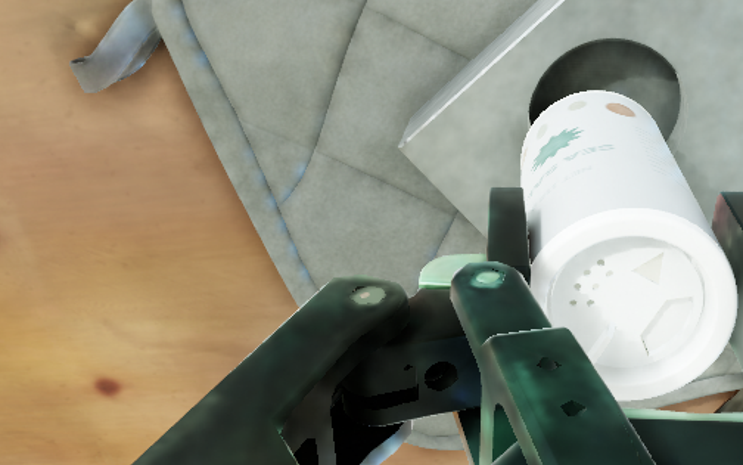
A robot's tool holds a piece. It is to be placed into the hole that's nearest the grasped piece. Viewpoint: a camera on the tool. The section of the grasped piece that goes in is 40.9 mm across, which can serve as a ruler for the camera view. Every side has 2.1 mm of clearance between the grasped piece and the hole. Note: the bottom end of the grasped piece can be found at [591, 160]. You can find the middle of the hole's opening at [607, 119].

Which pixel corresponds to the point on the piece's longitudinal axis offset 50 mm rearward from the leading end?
[608, 231]
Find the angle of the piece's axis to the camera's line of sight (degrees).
20 degrees
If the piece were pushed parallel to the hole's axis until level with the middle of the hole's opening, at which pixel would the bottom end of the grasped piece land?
[591, 156]
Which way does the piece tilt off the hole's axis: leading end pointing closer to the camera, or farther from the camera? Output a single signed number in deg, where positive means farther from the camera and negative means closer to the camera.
+1
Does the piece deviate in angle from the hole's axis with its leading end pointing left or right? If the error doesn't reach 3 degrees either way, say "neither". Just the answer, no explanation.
neither
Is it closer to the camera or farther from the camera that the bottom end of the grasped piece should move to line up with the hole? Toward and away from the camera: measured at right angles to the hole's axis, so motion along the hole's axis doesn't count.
Closer
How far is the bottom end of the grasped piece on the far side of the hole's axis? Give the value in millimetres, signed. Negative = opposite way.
+9.8
